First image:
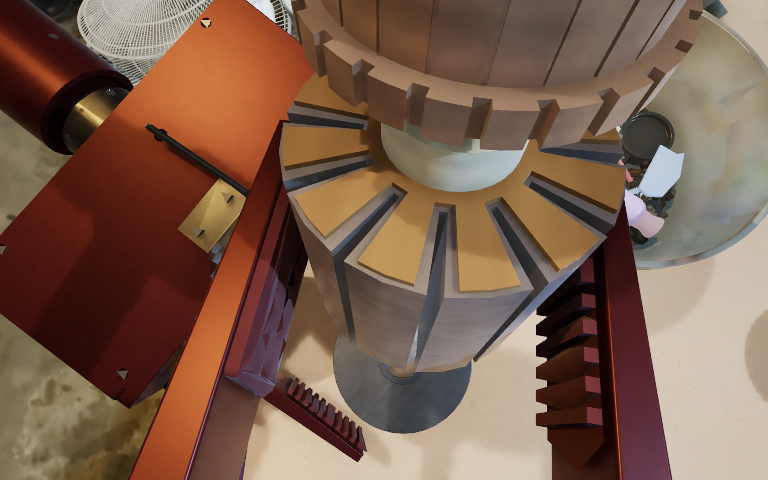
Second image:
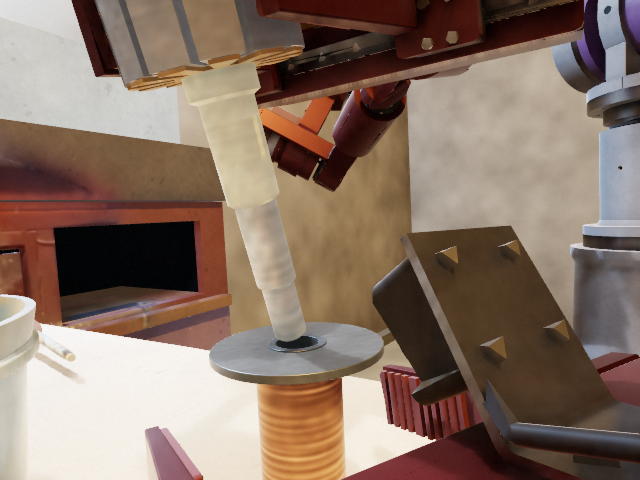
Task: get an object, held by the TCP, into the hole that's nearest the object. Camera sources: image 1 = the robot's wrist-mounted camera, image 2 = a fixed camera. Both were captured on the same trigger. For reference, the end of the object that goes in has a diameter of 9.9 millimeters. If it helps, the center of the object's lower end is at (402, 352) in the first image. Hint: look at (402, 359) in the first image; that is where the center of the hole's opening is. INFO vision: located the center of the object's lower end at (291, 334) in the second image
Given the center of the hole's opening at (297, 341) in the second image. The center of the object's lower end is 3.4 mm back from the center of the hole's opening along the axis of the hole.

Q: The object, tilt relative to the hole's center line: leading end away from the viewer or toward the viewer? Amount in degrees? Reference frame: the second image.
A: 15° away
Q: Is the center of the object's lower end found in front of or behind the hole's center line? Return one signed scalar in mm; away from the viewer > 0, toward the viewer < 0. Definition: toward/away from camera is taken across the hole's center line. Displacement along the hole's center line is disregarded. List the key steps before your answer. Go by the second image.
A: Leading end at (291, 334), hole at (297, 341)
Gap along the axis ≈ 3.4 mm
Pushed straight in, it lands at (292, 344)
Its miss has a component of 2.4 px toward the viewer
Scale that way ≈ 0.92 px/mm
Offset = 2.4 / 0.92 = 2.6 mm
So: -2.6
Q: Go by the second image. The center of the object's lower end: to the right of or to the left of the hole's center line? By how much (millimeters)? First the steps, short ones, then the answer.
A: Leading end at (291, 334), hole at (297, 341)
Gap along the axis ≈ 3.4 mm
Pushed straight in, it lands at (292, 344)
Its miss has a component of 5.4 px to the left
Scale that way ≈ 3.14 px/mm
Offset = 5.4 / 3.14 = 1.7 mm
So: 1.7 mm left
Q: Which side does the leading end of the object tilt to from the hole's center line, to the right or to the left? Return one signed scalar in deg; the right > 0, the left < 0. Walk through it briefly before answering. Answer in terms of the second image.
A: Leading end at (291, 334)
50 mm back along its center line: (248, 181)
If it were straight, that would be at (283, 174)
The difference has a component of 32.6 px to the left
At about 3.43 px/mm, that's 32.6 / 3.43 = 9.5 mm
Its rear end leans asin(9.5 / 50) = 11° that way, so its leading end points to the right
So: 11
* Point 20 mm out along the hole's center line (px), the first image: (401, 365)
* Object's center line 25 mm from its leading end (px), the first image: (406, 334)
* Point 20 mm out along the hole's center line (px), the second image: (294, 280)
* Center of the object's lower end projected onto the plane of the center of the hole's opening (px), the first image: (402, 351)
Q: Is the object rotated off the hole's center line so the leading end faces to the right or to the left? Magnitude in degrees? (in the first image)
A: 3° left
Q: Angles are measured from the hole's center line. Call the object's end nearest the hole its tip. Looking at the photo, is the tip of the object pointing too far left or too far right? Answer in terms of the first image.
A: It's pointing too far left.
